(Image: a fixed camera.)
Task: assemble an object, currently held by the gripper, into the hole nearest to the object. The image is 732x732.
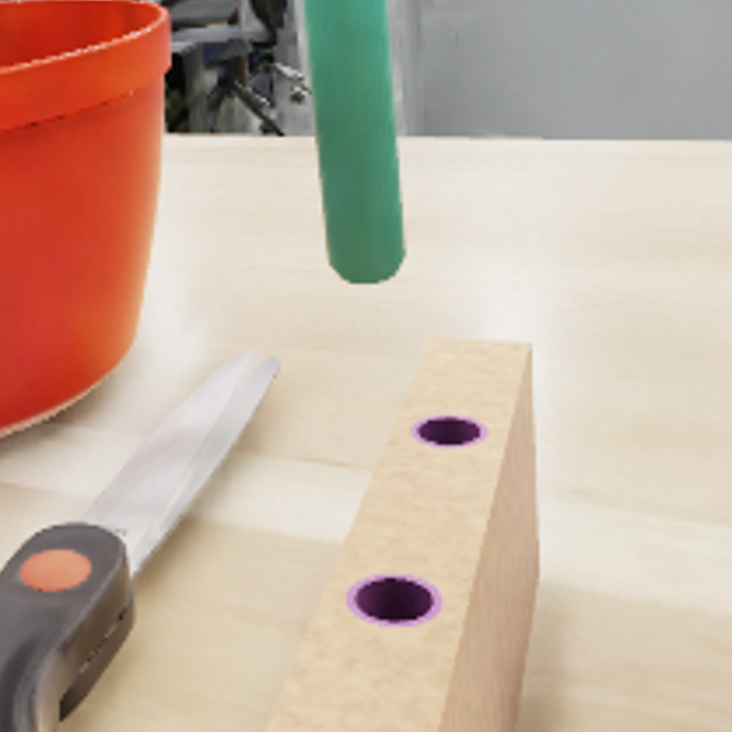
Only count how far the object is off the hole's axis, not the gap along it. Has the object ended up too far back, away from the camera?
No
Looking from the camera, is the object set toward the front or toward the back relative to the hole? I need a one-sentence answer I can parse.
It is set toward the front.
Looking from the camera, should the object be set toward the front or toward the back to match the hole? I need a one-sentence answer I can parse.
It should be set toward the back.
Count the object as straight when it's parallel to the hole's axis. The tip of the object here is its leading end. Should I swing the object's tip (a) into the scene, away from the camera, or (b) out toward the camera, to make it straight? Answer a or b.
b
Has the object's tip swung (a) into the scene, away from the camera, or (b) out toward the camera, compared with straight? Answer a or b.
a
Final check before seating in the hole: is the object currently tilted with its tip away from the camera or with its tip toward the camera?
It is tilted with its tip 4° away from the camera.
